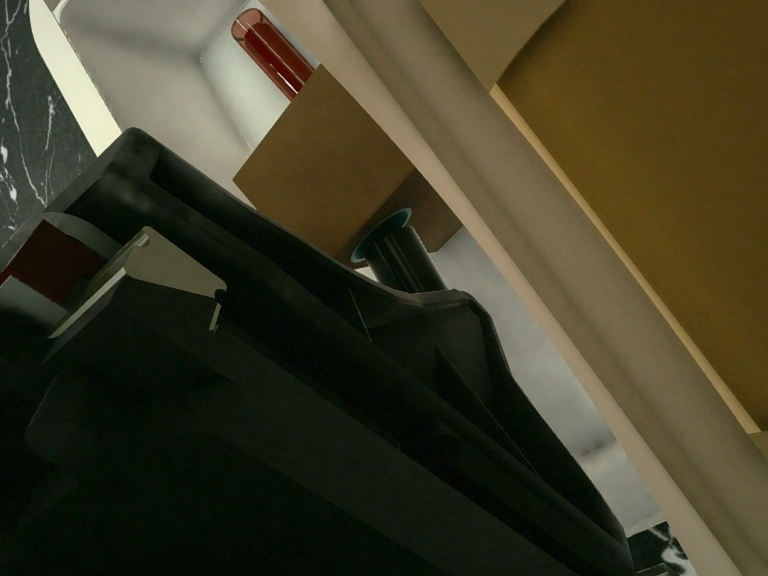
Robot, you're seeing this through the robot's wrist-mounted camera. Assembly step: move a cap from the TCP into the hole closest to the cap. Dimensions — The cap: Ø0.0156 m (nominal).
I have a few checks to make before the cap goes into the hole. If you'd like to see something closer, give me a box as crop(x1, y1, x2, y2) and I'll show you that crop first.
crop(330, 170, 470, 310)
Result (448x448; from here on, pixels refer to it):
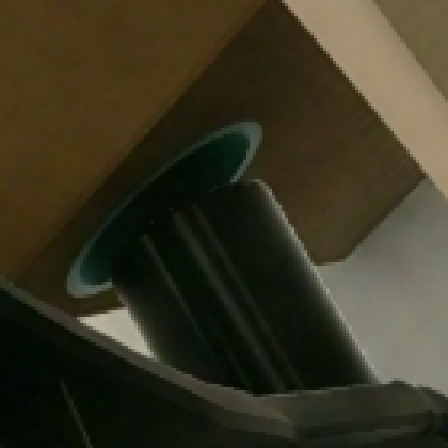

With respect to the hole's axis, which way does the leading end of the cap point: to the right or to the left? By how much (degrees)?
Right, 11°

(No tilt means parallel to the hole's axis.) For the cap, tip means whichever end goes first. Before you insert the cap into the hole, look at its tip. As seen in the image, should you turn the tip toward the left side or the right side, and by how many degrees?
The left side, 11 degrees

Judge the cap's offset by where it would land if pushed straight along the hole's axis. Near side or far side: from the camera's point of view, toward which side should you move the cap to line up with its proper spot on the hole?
Far side
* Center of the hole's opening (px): (165, 210)
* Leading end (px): (185, 227)
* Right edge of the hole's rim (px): (248, 136)
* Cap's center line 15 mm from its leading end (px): (270, 377)
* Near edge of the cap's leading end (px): (168, 208)
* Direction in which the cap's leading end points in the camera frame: [-0.48, -0.86, 0.20]
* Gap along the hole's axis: 3.2 mm
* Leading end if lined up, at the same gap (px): (188, 237)
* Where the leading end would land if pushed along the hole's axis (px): (161, 200)
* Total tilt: 11°
